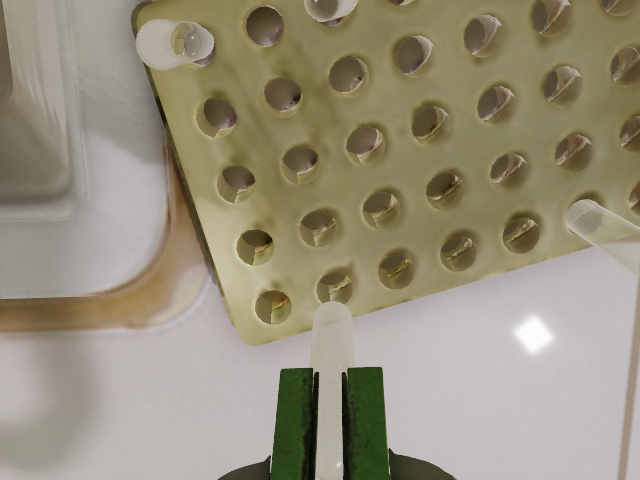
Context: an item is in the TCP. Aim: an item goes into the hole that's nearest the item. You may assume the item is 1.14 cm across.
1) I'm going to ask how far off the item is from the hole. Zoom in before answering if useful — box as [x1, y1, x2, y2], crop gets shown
[240, 220, 430, 410]
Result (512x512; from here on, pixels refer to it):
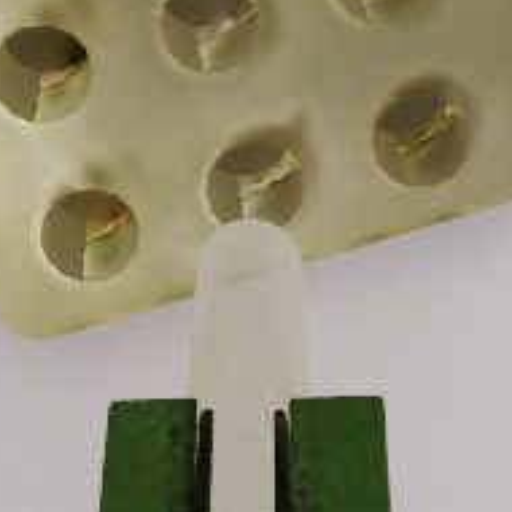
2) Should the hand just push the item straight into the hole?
Not yet. Tilt the item's back end 4 degrees right, pivoting on its leading end. Shift the item 2 mm right and 2 mm farther from the camera. Then guide it straight in.
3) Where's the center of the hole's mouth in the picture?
[255, 188]
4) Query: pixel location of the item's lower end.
[249, 266]
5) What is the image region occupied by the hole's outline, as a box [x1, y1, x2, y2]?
[204, 140, 305, 234]
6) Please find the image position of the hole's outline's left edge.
[205, 197]
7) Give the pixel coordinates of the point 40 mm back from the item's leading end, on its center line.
[246, 449]
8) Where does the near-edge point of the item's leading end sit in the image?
[241, 217]
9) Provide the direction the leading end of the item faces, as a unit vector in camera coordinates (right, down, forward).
[0.02, -0.30, 0.95]
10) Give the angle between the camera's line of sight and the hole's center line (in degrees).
21 degrees
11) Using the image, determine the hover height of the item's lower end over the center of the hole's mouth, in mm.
28 mm
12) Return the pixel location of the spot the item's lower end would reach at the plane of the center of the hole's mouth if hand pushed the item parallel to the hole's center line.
[235, 176]
